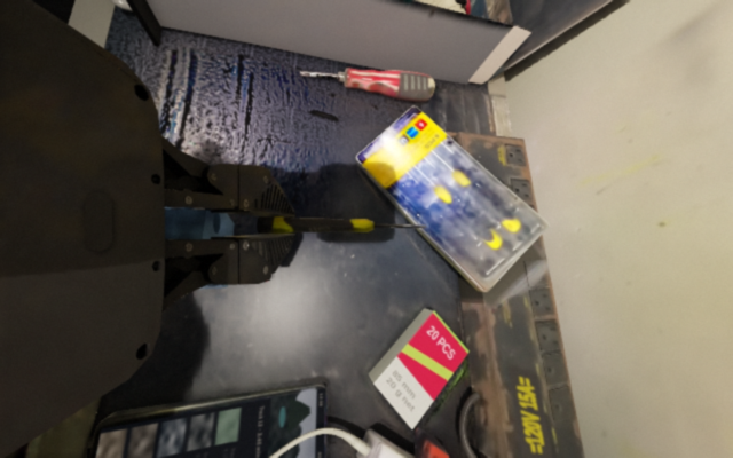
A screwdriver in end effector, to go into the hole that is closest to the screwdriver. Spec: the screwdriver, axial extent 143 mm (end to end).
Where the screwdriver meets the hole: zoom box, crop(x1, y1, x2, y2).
crop(200, 150, 360, 310)
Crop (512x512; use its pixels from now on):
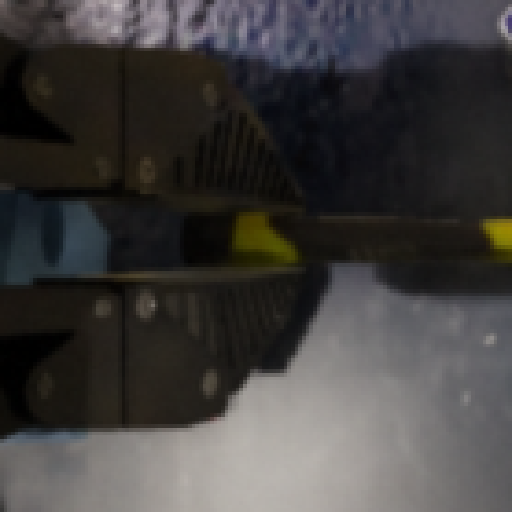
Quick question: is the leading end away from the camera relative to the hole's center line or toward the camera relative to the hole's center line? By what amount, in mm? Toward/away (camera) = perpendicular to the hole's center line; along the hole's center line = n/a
Hard to tell from this view: somewhere between 10 mm toward and 1 mm away. I'd look again from closer, or from another side.
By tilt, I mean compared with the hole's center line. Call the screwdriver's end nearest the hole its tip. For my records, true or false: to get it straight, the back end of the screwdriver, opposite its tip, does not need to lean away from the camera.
False
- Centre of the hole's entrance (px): (52, 231)
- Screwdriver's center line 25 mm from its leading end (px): (290, 240)
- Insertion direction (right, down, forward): [-0.97, 0.00, -0.25]
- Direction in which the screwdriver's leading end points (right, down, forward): [-0.99, -0.01, -0.14]
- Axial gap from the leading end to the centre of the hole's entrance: 32 mm
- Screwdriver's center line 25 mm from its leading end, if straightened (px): (291, 240)
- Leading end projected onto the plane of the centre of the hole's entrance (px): (47, 238)
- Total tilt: 7°
